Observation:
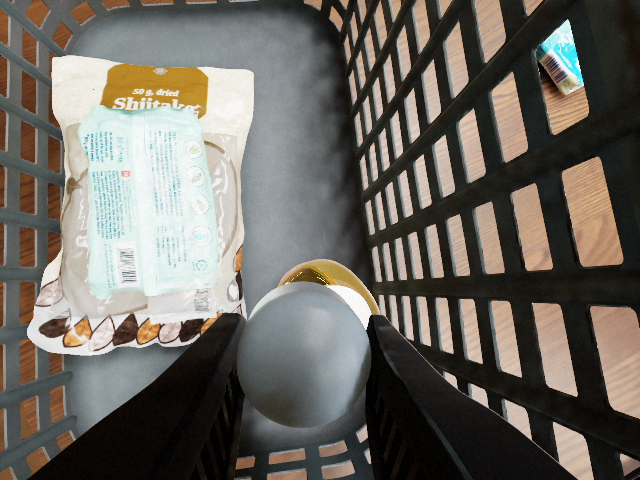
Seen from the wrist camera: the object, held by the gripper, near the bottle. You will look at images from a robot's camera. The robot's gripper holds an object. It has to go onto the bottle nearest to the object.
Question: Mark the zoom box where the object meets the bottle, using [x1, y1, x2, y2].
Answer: [180, 180, 420, 420]
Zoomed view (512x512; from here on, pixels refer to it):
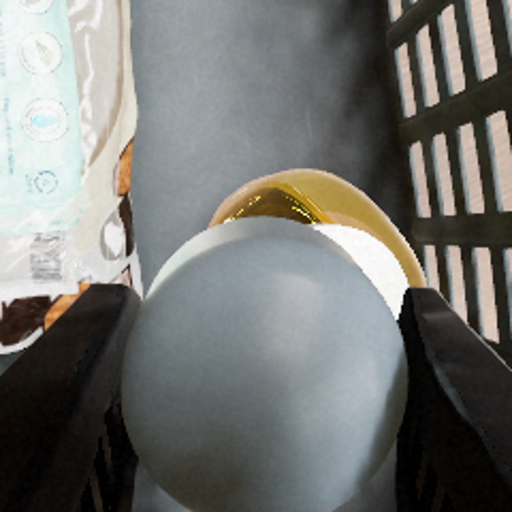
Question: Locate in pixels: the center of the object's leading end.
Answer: x=261, y=337
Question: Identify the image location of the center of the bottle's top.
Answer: x=332, y=306
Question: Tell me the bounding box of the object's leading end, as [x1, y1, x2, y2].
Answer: [139, 217, 379, 458]
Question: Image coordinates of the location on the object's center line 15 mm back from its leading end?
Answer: x=264, y=369
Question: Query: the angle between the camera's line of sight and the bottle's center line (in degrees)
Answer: 8.3 deg
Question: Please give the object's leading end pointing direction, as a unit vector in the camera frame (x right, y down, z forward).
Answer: [-0.08, 0.02, 1.00]
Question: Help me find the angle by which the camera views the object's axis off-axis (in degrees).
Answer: 14.4 deg
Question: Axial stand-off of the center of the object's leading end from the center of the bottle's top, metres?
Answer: Hard to tell when looking along the axis: about 0.0160 to 0.0300 m. A side view would help.
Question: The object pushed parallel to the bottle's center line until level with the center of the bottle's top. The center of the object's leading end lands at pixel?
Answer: x=260, y=317
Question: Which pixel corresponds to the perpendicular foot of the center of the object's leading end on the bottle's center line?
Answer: x=349, y=322
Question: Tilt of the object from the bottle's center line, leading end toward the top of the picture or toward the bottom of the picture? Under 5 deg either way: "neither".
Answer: up
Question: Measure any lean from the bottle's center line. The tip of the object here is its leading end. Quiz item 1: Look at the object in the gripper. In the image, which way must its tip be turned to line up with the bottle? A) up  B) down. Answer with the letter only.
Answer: B
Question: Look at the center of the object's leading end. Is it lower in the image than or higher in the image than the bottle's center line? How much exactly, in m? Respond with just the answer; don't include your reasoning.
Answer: lower, 0.0019 m
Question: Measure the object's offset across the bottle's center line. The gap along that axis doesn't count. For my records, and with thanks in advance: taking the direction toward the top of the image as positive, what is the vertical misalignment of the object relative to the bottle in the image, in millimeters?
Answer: -1.9 mm
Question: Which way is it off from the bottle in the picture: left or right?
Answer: Left
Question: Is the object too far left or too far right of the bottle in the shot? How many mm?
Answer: Left, 12.4 mm
